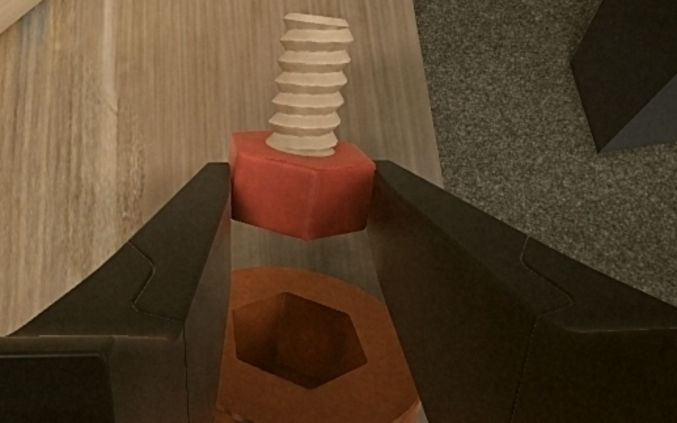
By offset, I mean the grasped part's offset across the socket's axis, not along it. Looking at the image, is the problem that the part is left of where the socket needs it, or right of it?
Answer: It's left of it.

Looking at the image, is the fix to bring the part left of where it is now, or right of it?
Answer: The fix is to bring it right.

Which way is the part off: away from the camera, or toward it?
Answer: toward

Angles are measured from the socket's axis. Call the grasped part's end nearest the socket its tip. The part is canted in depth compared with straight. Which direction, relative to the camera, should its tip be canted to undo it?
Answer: Away from the camera

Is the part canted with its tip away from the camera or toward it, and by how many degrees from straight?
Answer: Tip toward the camera, 6°

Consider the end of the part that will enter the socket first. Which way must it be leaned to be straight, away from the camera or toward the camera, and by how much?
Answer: Away from the camera, 6°
